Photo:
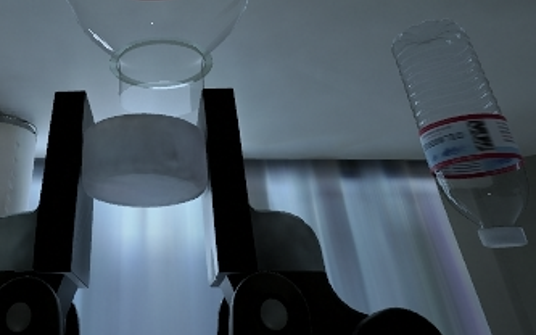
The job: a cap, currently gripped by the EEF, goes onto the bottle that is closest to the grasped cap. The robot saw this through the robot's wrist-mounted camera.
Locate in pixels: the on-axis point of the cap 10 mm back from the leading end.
(143,184)
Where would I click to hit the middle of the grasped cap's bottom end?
(143,140)
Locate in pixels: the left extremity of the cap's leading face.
(81,141)
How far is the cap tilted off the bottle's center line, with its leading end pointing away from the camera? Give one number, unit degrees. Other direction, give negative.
4
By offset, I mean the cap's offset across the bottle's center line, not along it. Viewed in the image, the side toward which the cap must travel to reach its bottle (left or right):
Right
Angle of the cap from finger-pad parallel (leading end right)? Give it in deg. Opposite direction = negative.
1
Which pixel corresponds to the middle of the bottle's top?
(161,100)
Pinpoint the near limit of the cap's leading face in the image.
(142,112)
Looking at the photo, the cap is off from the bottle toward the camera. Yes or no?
Yes
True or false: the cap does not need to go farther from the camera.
False
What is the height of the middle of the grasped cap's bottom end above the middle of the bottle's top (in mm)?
13.8 mm
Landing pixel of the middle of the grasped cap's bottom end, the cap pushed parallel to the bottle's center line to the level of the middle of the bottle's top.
(143,86)
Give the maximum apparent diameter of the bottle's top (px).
87 px
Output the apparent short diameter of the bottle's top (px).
36 px
